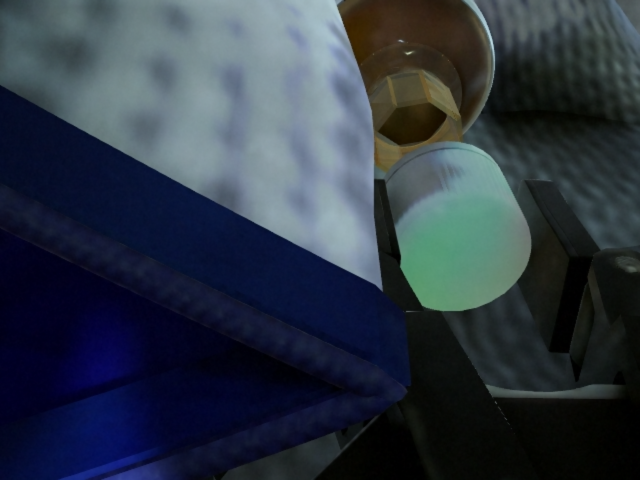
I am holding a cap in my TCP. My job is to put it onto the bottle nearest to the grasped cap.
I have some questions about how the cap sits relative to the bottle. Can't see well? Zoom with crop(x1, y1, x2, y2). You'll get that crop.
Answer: crop(280, 40, 550, 310)
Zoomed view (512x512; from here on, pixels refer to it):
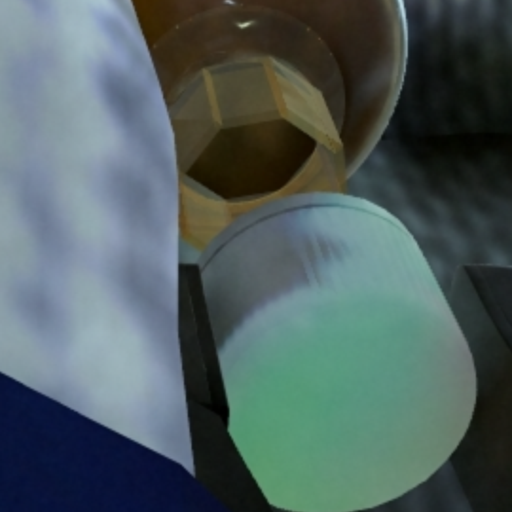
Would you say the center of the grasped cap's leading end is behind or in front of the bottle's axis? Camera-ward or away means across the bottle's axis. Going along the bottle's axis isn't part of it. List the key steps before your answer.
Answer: Leading end at (303, 301), bottle at (260, 193)
Gap along the axis ≈ 28.9 mm
Pushed straight on, it lands at (277, 203)
Its miss has a component of 13.8 px away from the viewer
Scale that way ≈ 6.43 px/mm
Offset = 13.8 / 6.43 = 2.1 mm
Answer: behind
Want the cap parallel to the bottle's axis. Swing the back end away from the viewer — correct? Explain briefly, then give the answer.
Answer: If it were straight, the cap would be seen about 30° from end-on
It's seen about 33° from end-on
Its back end leans 33 - 30 = 3° away from the viewer, so its leading end points toward the viewer
Answer: no
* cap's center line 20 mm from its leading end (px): (327, 396)
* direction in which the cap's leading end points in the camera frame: [0.00, -0.58, 0.82]
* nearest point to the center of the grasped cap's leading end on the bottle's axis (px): (284, 291)
